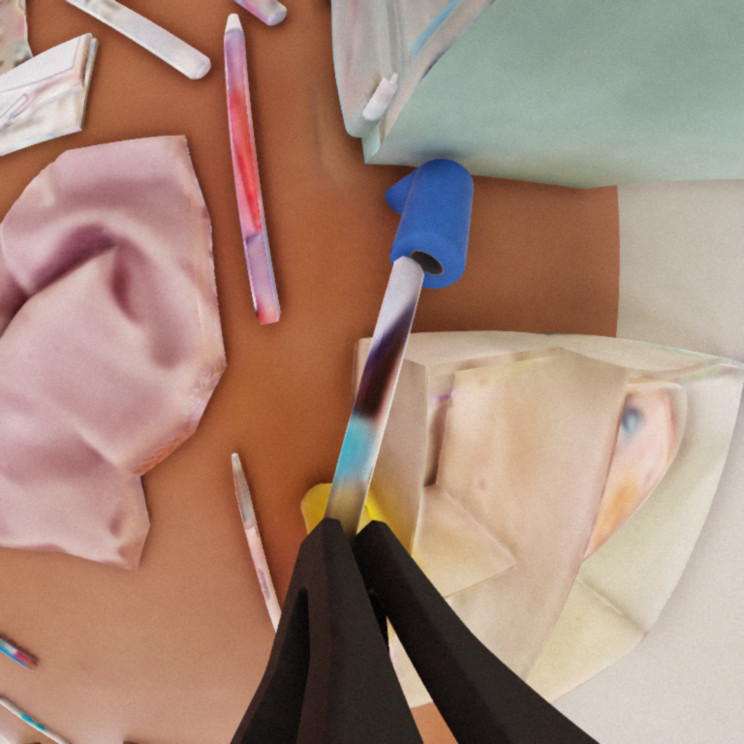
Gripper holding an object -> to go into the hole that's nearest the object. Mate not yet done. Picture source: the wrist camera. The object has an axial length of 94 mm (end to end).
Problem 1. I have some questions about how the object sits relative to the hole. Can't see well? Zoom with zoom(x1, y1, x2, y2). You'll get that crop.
zoom(350, 230, 490, 370)
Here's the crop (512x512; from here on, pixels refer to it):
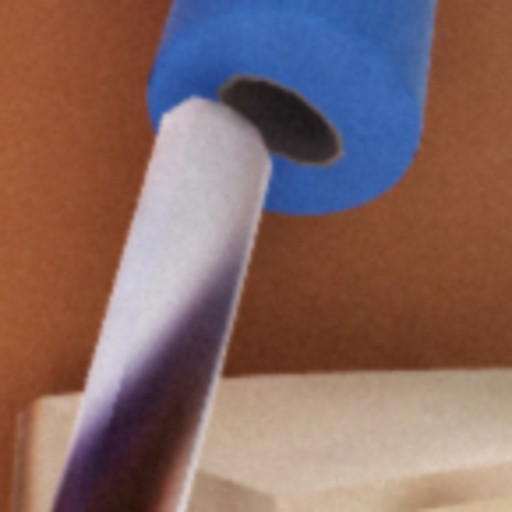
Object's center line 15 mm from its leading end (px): [176, 301]
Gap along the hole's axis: 0.14 cm
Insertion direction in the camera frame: [0.24, -0.86, 0.46]
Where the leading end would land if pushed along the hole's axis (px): [228, 104]
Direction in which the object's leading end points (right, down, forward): [0.26, -0.94, 0.22]
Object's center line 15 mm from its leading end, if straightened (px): [184, 273]
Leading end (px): [224, 117]

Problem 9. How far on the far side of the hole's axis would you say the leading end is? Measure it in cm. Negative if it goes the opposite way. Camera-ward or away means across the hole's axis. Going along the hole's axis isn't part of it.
-0.05

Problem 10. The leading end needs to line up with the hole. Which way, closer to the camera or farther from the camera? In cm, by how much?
0.05 cm farther

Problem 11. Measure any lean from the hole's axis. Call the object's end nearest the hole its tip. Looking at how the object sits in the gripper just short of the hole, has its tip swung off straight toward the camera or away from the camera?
Its tip has swung 15° toward the camera.
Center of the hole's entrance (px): [281, 122]

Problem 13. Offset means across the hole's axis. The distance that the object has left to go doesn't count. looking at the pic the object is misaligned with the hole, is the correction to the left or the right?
to the right

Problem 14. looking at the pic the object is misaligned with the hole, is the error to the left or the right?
to the left
